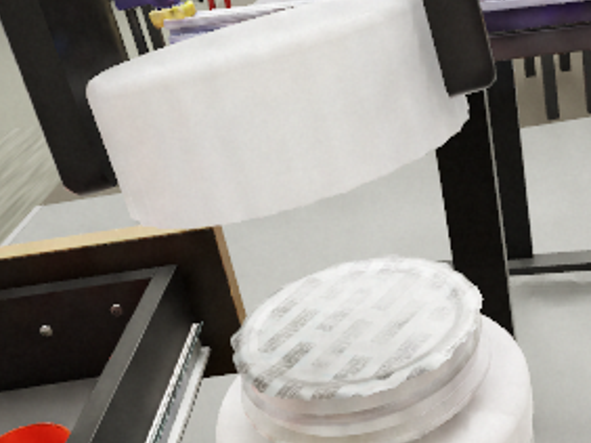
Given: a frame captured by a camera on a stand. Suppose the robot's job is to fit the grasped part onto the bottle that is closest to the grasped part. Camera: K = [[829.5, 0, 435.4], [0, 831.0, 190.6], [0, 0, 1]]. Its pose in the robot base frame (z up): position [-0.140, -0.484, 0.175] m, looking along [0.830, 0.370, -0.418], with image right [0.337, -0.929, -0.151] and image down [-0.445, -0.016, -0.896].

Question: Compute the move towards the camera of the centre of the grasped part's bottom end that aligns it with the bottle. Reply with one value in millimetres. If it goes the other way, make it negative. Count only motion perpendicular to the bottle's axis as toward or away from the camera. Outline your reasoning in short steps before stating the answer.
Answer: Lower end at (302,155), bottle at (355,315)
Gap along the axis ≈ 28.0 mm
Pushed straight on, it lands at (340,312)
Its miss has a component of 7.1 px away from the camera
Scale that way ≈ 3.26 px/mm
Offset = 7.1 / 3.26 = 2.2 mm
Answer: +2.2
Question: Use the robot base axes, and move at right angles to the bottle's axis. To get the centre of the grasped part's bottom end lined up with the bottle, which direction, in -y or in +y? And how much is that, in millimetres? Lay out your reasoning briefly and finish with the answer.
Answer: Move right ≈ 2.2 mm, along [0.54, -0.84, 0.00]
Move away from the camera ≈ -2.2 mm, along [0.84, 0.54, 0.00]
y: 2.2 × -0.84 + -2.2 × 0.54 = -3.0 mm
Answer: 3.0 mm -y
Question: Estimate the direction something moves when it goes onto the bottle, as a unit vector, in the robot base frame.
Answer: [0.00, 0.00, -1.00]
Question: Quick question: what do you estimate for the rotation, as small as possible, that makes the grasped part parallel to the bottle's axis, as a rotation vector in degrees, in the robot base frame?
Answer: [8, -4, 0]
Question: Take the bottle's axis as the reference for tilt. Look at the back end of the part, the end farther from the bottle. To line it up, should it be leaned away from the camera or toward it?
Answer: Toward it
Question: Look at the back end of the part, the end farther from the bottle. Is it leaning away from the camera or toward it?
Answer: Away
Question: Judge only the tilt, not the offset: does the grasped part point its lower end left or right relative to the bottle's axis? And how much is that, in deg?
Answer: 5° right
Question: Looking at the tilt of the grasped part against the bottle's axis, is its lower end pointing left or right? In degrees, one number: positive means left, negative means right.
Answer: -5
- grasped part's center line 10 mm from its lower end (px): (282,91)
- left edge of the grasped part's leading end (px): (132,207)
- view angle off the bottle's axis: 58°
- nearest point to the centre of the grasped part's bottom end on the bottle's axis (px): (319,156)
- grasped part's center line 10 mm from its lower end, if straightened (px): (287,91)
